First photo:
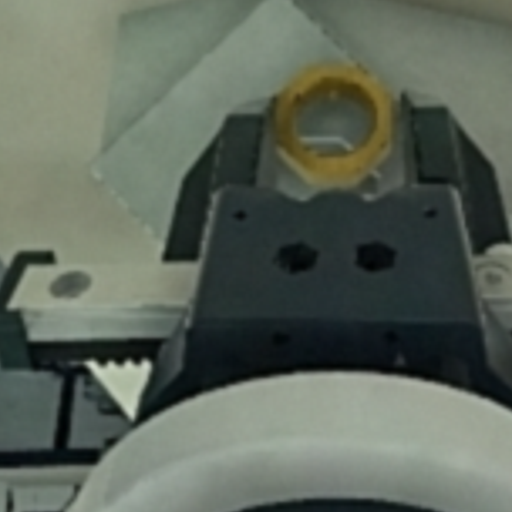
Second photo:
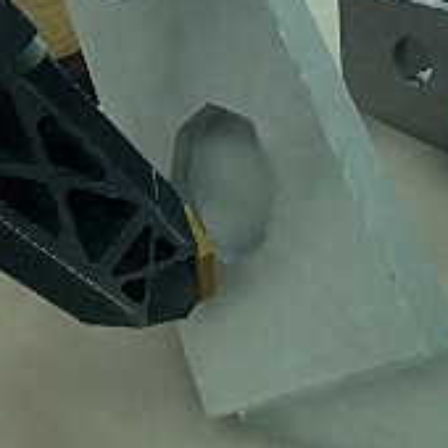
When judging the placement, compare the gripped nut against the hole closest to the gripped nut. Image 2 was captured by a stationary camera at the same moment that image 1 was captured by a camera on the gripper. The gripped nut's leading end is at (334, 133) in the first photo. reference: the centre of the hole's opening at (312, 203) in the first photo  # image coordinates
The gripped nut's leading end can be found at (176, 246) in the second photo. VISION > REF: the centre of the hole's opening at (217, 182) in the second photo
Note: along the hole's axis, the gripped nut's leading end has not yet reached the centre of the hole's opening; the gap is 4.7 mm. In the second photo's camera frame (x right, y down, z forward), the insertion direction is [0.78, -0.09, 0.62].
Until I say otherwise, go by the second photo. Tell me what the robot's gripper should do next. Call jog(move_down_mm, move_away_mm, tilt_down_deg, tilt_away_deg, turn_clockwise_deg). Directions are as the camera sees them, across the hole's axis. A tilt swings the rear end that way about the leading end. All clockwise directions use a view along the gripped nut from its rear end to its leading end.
jog(-12.3, -12.7, -13, -5, 0)
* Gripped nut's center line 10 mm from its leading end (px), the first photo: (332, 116)
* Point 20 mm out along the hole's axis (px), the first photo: (311, 197)
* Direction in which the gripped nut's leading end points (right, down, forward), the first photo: [0.01, 0.39, 0.92]
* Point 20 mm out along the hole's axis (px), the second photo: (142, 194)
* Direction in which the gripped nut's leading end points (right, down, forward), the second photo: [0.77, -0.32, 0.55]
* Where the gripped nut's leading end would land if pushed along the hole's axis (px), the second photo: (192, 243)
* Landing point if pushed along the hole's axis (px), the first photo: (333, 135)

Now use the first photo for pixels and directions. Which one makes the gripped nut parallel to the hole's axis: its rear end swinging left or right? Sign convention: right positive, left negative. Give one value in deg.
2
